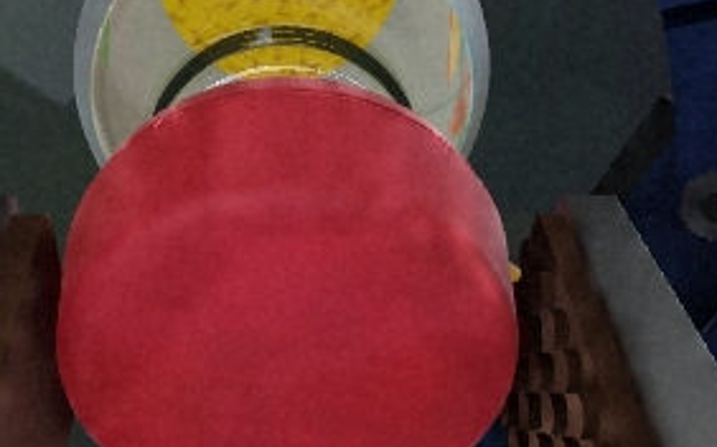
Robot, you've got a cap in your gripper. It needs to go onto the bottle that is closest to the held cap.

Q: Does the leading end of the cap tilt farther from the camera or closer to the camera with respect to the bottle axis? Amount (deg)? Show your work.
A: Leading end at (284, 246)
10 mm back along its center line: (285, 315)
If it were straight, that would be at (285, 301)
The difference has a component of 14.8 px farther from the camera
At about 9.81 px/mm, that's 14.8 / 9.81 = 1.5 mm
Its back end leans asin(1.5 / 10) = 9° that way, so its leading end points closer to the camera
Final answer: 9 degrees closer
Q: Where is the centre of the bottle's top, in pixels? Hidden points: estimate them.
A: (283, 194)
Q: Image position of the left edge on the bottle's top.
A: (143, 197)
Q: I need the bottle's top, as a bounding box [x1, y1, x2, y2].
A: [145, 61, 421, 310]
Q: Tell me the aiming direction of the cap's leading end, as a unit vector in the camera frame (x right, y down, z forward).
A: [0.01, -0.59, 0.81]
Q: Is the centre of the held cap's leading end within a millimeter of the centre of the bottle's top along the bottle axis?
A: no
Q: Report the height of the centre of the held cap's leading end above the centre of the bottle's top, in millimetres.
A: 11.0
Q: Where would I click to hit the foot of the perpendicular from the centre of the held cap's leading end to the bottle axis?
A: (284, 243)
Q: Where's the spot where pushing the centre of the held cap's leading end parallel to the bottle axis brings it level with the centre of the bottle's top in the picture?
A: (283, 196)
